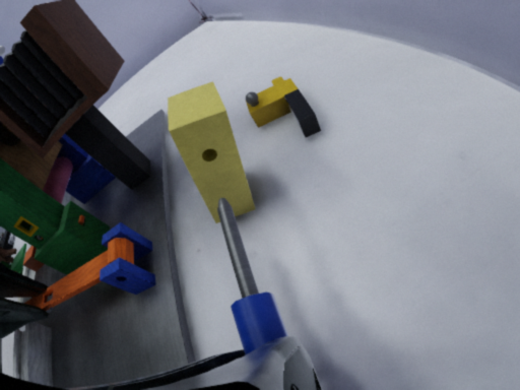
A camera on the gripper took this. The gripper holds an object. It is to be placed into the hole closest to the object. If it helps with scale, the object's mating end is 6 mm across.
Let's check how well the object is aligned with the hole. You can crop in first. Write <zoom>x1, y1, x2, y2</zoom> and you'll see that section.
<zoom>150, 100, 330, 280</zoom>
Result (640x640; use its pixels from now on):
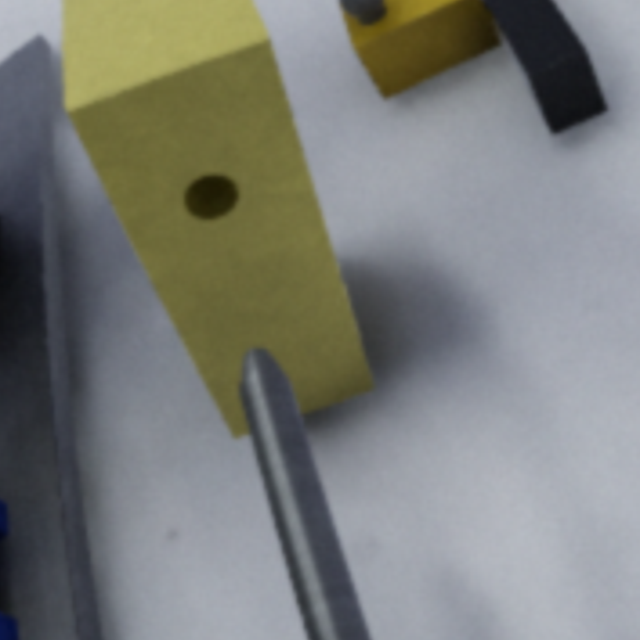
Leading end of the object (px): (255, 353)
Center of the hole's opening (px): (211, 197)
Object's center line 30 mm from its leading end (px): (323, 586)
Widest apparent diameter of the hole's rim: 56 px
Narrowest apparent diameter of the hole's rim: 44 px
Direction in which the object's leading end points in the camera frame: [-0.30, -0.78, 0.55]
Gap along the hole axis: 23.3 mm
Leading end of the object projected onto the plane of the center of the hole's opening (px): (221, 231)
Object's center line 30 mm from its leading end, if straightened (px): (321, 570)
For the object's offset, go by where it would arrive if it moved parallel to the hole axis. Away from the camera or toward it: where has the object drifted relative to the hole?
Away from it
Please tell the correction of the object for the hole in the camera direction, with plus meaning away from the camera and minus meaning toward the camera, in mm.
-6.1 mm
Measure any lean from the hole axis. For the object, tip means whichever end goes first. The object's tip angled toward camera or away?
toward
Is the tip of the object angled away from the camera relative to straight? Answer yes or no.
no
